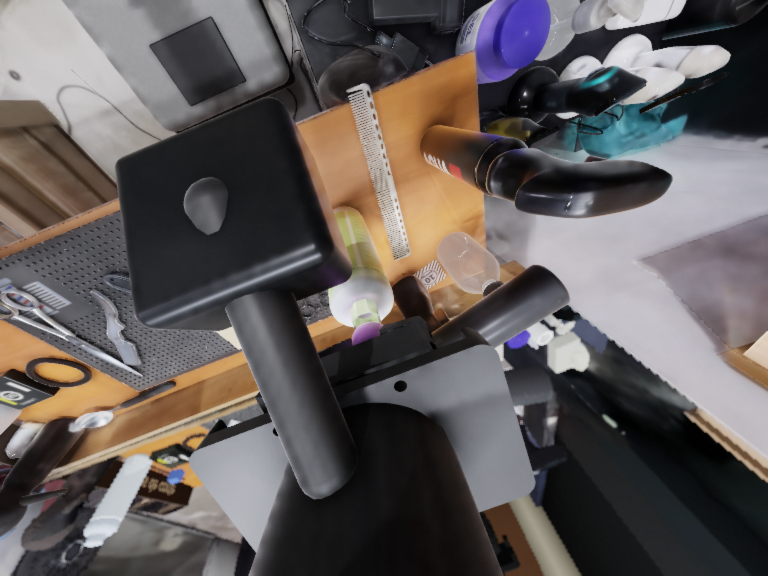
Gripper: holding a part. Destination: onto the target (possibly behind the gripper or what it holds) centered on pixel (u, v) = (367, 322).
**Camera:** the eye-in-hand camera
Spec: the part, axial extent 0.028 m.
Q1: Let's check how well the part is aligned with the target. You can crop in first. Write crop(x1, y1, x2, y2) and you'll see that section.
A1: crop(320, 270, 420, 370)
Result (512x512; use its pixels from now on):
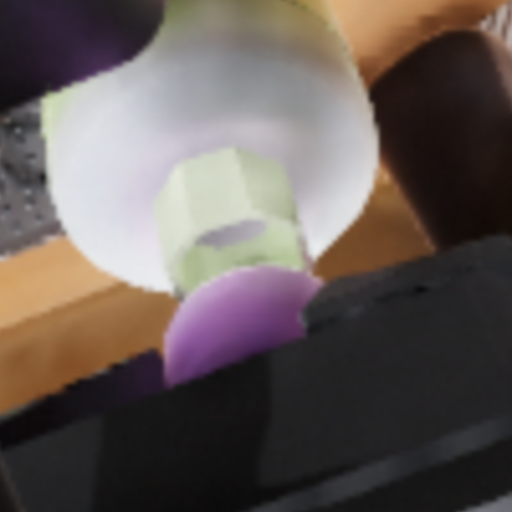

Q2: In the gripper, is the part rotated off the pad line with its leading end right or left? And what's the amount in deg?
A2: Hard to tell from this view: somewhere between 60° left and 15° right. I'd look again from closer, or from another side.

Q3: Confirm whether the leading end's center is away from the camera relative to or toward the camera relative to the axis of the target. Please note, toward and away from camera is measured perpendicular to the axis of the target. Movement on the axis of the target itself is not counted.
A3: away

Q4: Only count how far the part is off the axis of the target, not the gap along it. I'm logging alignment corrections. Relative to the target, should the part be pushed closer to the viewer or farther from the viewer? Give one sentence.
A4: It should be pushed closer to the viewer.

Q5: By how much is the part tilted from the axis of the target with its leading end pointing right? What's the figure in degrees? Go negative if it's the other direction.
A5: 1

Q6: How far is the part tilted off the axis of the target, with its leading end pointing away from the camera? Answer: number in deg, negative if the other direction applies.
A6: 7
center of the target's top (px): (240, 268)
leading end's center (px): (257, 337)
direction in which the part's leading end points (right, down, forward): [-0.17, -0.48, 0.86]
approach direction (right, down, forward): [-0.21, -0.58, 0.79]
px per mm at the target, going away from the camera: 4.9
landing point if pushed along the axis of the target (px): (251, 309)
